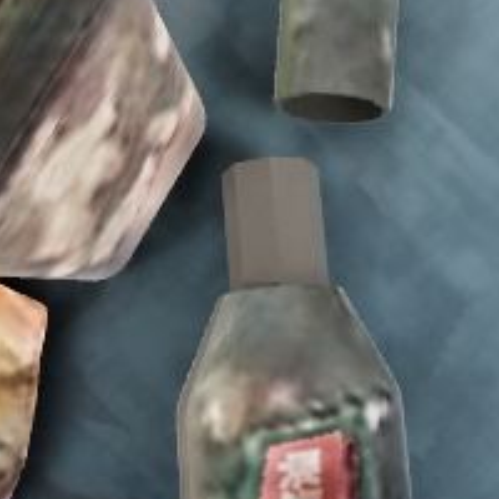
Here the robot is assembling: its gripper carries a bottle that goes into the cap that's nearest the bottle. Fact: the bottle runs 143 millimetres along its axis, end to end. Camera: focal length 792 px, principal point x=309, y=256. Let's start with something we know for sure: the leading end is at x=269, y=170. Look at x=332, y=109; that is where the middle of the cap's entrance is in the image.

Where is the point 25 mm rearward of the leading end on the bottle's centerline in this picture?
x=278, y=276
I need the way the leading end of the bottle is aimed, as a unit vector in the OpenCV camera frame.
[-0.09, -0.98, 0.16]
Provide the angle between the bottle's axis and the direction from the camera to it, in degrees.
74
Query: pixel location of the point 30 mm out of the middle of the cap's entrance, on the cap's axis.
x=323, y=238
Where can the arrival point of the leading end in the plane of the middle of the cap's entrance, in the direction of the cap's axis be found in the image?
x=274, y=108
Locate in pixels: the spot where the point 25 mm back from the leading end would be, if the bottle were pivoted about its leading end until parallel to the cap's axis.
x=261, y=277
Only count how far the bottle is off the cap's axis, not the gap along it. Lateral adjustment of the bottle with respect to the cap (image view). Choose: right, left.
Right
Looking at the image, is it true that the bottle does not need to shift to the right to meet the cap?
No
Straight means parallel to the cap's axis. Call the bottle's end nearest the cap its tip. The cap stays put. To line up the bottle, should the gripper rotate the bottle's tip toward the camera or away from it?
Rotate the tip 5° toward the camera.
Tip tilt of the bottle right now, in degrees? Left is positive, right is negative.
+9°
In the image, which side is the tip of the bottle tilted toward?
Left
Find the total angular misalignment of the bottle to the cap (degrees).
10
